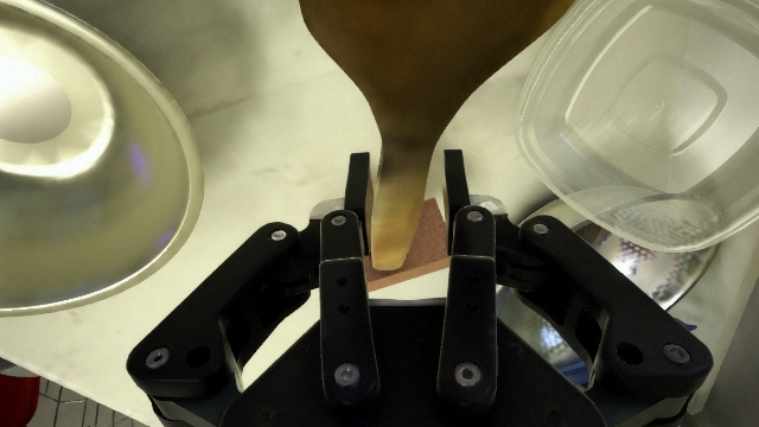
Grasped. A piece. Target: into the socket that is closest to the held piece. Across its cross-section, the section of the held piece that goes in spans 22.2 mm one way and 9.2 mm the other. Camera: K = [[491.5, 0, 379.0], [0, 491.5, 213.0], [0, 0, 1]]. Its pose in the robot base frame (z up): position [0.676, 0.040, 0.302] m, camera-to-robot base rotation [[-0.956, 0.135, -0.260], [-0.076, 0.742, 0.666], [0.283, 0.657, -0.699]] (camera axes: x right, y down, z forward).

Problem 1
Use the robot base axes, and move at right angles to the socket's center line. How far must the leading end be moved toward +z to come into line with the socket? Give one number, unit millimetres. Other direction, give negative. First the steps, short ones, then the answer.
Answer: Move to the right ≈ 0.2 mm, along [-0.92, 0.01, 0.39]
Move away from the viewer ≈ 7.1 mm, along [-0.35, -0.46, -0.82]
z: 0.2 × 0.39 + 7.1 × -0.82 = -5.7 mm
=> -5.7

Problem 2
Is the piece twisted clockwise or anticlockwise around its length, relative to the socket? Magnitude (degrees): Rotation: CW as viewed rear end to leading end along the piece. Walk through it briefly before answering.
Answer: Across its leading end, its midline runs from (376,264) to (397,263)
Matched to the socket, that would run from (376,267) to (396,261)
So it's rolled about 15° clockwise
=> Clockwise, 15°

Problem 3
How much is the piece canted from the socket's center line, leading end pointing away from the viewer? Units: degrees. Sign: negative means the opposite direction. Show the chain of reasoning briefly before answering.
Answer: If it were straight, the piece would be seen about 15° from end-on
It's seen about 14° from end-on
Its rear end leans 15 - 14 = 1° toward the viewer, so its leading end points away from the viewer
=> +1

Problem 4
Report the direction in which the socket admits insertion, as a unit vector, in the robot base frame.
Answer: [-0.17, 0.89, -0.42]

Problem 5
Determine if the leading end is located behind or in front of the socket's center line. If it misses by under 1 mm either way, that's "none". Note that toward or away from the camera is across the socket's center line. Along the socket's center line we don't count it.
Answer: In front

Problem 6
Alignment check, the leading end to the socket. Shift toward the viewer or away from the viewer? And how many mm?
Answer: Away, 7.1 mm

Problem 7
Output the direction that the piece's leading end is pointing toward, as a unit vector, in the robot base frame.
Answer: [-0.17, 0.88, -0.44]

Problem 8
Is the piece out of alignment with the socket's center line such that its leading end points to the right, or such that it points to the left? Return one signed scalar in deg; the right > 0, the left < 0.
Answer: -1

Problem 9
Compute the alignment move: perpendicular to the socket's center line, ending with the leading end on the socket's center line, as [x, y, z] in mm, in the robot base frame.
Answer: [-2.7, -3.3, -5.7]
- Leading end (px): (386,264)
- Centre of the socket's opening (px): (388,255)
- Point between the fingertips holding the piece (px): (406,172)
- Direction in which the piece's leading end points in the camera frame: [-0.03, 0.34, 0.94]

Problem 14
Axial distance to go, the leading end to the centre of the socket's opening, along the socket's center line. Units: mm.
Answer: Hard to tell at this size: probably 0 to 20 mm. A closer look would settle it.
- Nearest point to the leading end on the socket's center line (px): (388,254)
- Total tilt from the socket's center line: 1°
